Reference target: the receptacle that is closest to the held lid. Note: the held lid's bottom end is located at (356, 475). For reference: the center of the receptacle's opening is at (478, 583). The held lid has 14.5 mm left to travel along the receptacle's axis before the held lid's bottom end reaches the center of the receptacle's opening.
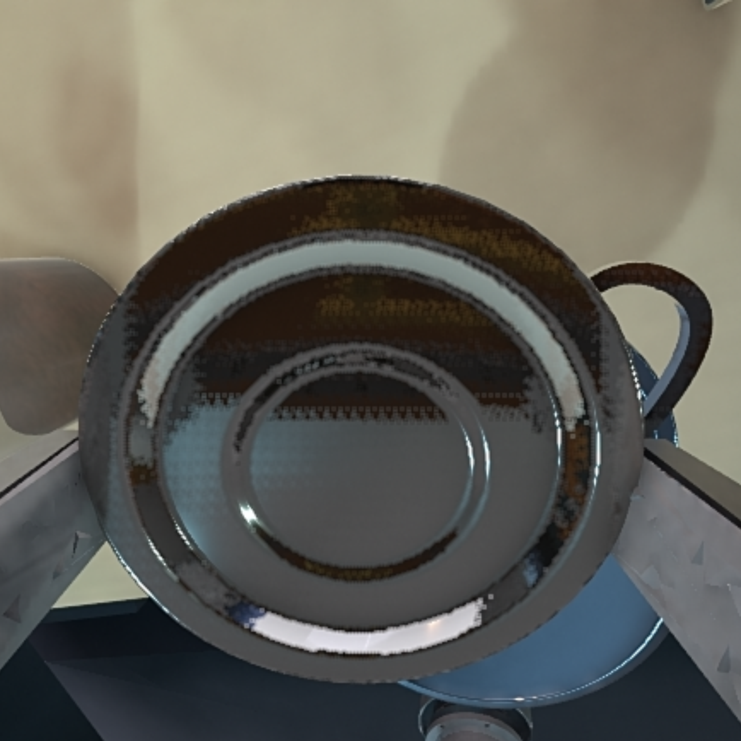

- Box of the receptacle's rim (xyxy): [317, 427, 668, 698]
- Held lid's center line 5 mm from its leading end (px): (356, 491)
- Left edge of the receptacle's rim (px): (316, 552)
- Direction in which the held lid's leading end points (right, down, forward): [0.03, -0.49, 0.87]
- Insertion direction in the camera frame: [0.23, -0.47, 0.85]
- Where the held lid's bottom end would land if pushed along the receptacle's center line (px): (374, 438)
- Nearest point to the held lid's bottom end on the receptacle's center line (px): (478, 638)
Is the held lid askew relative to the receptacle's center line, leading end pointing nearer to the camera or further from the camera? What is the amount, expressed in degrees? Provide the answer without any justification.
0°
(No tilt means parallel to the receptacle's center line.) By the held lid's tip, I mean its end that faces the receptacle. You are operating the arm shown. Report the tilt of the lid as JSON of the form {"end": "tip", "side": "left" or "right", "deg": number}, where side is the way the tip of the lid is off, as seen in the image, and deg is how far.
{"end": "tip", "side": "left", "deg": 12}
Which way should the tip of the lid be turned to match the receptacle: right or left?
Right
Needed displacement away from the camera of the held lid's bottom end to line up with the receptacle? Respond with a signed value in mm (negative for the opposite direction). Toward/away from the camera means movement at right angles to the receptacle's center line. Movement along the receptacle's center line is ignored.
26.8
